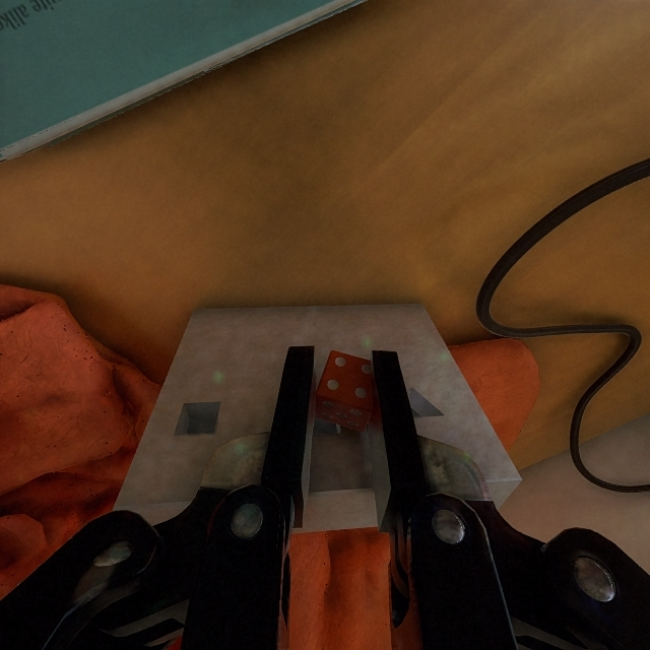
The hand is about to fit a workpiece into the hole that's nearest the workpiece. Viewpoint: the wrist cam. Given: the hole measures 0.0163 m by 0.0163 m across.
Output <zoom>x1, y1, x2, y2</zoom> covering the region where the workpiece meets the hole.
<zoom>240, 280, 480, 520</zoom>
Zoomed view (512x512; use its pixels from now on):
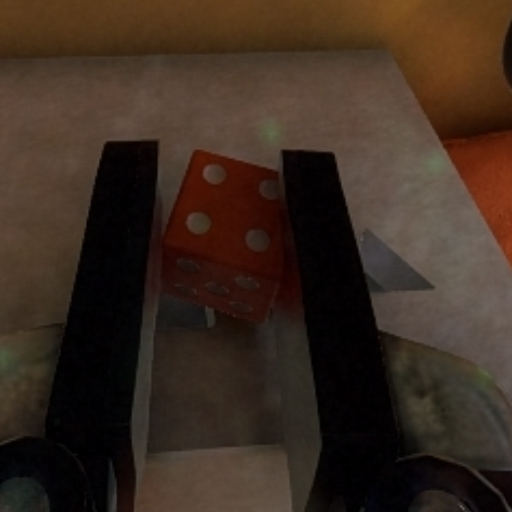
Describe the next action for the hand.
Tilt the workpiece's back end 13.0° farther from the camera, pivoting on its leading end. Roll it 21.5° counterclockwise, as seen from its back end. Shift the workpiece 10.0 mm left and 0.8 mm farther from the camera. Then guide it straight in.
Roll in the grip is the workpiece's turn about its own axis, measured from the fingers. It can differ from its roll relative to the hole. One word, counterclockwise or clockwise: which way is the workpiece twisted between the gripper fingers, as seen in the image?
clockwise
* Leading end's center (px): (225, 261)
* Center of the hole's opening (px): (153, 280)
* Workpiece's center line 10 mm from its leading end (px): (231, 226)
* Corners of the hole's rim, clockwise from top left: (98, 239), (203, 234), (215, 326), (97, 333)
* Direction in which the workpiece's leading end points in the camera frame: [-0.03, 0.63, 0.78]
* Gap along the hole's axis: 6.5 mm
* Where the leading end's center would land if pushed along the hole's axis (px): (222, 290)
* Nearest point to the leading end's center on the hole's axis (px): (153, 251)
